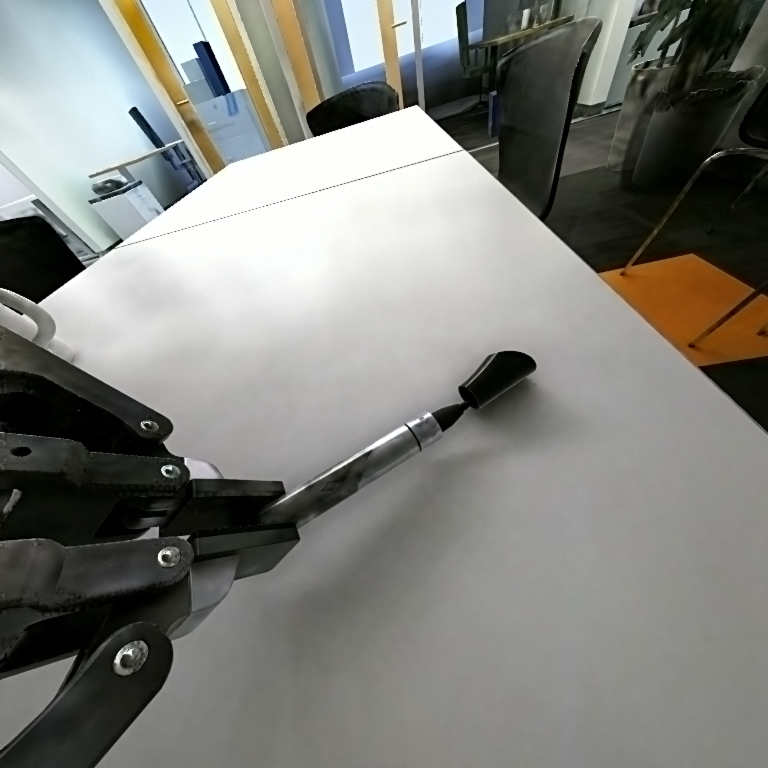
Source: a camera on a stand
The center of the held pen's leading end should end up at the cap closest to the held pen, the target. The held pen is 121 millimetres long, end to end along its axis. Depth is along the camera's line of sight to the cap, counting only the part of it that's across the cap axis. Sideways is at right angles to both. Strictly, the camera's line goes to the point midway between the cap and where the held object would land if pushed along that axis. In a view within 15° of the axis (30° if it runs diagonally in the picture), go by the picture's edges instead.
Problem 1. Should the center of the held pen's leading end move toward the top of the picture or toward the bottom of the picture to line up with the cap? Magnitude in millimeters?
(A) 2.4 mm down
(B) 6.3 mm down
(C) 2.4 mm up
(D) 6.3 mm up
C
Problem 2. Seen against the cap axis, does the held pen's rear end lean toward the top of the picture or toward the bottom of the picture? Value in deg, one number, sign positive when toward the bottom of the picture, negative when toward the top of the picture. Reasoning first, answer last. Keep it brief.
Leading end at (469, 402)
50 mm back along its center line: (387, 452)
If it were straight, that would be at (391, 460)
The difference has a component of 9.1 px toward the top of the picture
At about 2.17 px/mm, that's 9.1 / 2.17 = 4.2 mm
Its rear end leans asin(4.2 / 50) = 5° that way, so its leading end points toward the bottom of the picture
Final answer: -5
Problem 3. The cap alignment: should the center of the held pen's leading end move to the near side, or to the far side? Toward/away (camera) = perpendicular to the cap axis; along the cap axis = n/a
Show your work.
Leading end at (469, 402), cap at (468, 397)
Gap along the axis ≈ 2.7 mm
Pushed straight in, it lands at (473, 399)
Its miss has a component of 2.6 px to the near side
Scale that way ≈ 0.79 px/mm
Offset = 2.6 / 0.79 = 3.3 mm
Final answer: far side
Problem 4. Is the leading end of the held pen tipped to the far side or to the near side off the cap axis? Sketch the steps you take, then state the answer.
If it were straight, the held pen would be seen about 67° from end-on
It's seen about 61° from end-on
Its rear end leans 67 - 61 = 6° to the near side, so its leading end points to the far side
Final answer: far side
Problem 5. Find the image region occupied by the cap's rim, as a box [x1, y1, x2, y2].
[459, 386, 478, 408]
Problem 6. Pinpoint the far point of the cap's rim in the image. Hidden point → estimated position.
(464, 400)
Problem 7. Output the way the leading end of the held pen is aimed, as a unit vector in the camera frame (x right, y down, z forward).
[0.86, -0.45, 0.25]
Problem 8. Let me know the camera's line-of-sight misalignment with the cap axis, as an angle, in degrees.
66°
